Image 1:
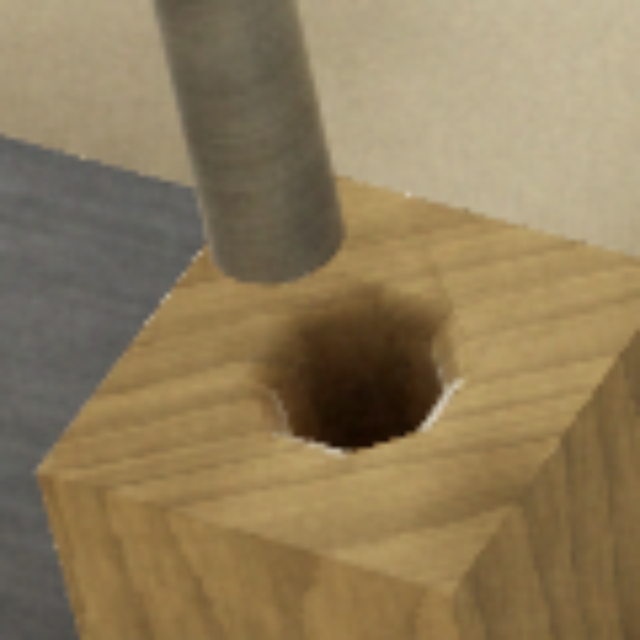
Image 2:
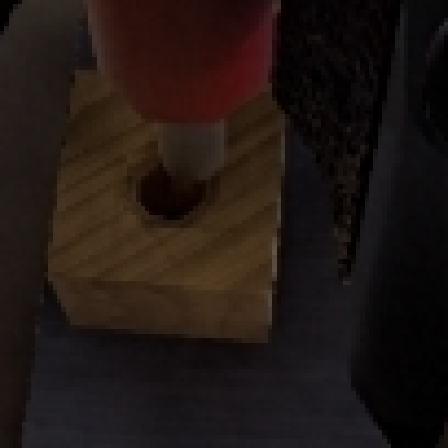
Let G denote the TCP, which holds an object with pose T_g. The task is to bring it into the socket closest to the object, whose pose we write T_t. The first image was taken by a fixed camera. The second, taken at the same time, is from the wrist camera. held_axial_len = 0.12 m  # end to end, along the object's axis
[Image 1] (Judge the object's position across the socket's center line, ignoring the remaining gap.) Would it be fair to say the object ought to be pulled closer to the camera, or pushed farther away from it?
pulled
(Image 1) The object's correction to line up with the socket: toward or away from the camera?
Toward
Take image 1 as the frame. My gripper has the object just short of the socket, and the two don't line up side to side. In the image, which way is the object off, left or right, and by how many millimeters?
Left, 3.1 mm
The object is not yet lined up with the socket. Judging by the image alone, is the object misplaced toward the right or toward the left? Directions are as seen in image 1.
Toward the left
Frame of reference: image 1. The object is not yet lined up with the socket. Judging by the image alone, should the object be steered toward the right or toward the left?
Toward the right
